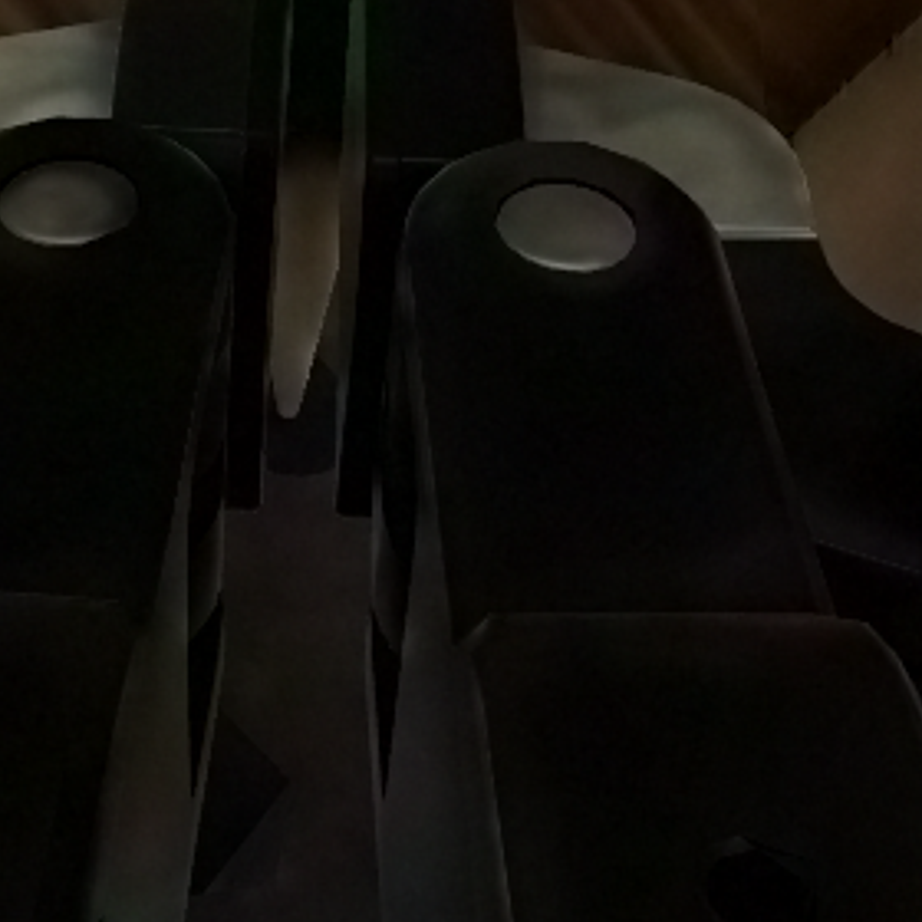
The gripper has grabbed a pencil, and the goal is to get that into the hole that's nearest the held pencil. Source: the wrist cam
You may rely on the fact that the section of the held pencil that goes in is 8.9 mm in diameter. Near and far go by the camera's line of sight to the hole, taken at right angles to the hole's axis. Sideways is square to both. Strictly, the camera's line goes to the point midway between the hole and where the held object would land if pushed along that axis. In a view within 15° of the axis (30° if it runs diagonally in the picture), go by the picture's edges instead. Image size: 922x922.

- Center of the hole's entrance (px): (264, 394)
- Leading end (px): (287, 410)
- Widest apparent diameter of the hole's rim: 205 px
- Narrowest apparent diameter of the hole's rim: 130 px
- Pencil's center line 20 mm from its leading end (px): (301, 158)
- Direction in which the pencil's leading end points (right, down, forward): [-0.04, 0.82, 0.57]
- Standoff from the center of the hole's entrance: 2.9 mm
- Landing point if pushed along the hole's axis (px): (268, 440)
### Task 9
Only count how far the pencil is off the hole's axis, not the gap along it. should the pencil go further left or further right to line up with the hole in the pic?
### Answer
further left
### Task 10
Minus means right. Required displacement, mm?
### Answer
1.8 mm
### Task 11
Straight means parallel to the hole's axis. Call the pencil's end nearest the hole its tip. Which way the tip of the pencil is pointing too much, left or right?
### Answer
It points too much to the right.
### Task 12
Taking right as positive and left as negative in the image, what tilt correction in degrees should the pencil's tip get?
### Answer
-22°
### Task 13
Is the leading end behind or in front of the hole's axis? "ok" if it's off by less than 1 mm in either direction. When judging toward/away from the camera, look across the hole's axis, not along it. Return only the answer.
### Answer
In front
